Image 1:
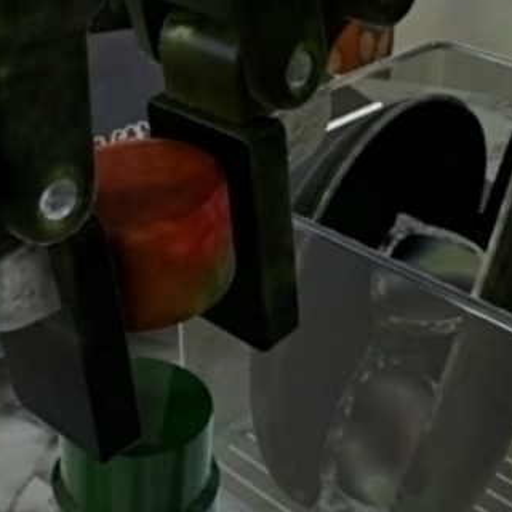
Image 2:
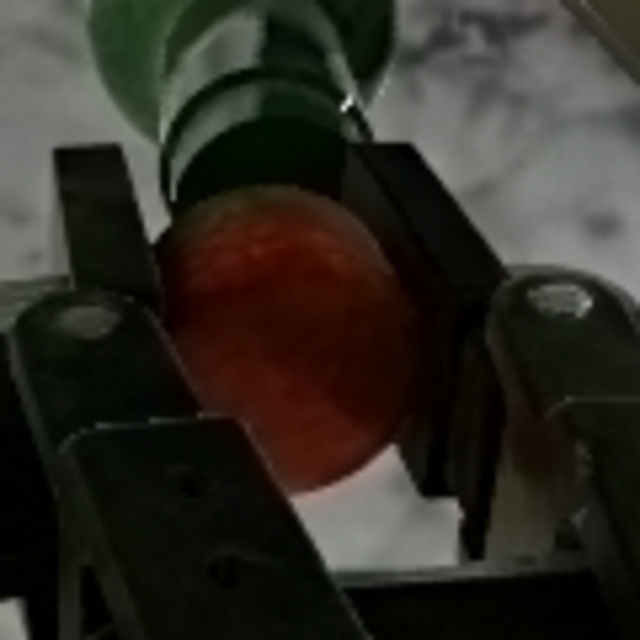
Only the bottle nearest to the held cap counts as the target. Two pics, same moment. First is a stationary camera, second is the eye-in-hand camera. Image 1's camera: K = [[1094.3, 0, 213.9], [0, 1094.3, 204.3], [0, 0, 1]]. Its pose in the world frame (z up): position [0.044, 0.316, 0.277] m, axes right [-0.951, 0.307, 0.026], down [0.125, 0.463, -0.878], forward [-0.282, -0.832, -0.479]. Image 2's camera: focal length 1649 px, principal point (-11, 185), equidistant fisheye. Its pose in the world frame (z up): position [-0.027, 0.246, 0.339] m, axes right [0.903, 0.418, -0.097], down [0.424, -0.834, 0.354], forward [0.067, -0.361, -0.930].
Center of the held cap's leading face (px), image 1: (144, 275)

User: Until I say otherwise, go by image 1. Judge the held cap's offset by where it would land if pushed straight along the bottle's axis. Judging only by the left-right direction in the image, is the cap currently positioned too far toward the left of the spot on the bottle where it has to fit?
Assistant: No

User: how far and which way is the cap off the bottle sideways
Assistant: 1.3 mm right
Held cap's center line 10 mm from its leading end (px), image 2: (279, 355)
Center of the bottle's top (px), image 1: (135, 404)

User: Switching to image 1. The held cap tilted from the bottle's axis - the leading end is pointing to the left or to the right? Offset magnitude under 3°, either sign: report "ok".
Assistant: Right

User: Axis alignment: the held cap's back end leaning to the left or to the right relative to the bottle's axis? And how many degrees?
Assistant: 8° left
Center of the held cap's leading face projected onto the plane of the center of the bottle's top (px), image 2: (248, 227)
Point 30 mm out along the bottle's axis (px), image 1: (133, 226)

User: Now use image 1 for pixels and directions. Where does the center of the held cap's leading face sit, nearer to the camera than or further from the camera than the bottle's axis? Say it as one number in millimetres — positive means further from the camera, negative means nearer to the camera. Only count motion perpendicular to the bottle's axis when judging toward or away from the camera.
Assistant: +3.1

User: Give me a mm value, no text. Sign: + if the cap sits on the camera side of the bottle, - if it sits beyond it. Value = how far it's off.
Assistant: -3.1
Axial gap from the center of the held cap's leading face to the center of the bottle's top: 20.3 mm
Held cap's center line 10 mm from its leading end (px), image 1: (133, 216)
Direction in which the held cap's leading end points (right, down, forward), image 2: [-0.05, -0.39, 0.92]

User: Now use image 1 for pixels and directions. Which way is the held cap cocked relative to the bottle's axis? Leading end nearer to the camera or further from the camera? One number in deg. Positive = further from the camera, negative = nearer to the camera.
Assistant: +4
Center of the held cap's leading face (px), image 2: (258, 306)
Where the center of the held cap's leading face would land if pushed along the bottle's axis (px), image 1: (144, 390)
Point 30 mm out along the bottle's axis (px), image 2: (297, 336)
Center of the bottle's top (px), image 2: (276, 215)
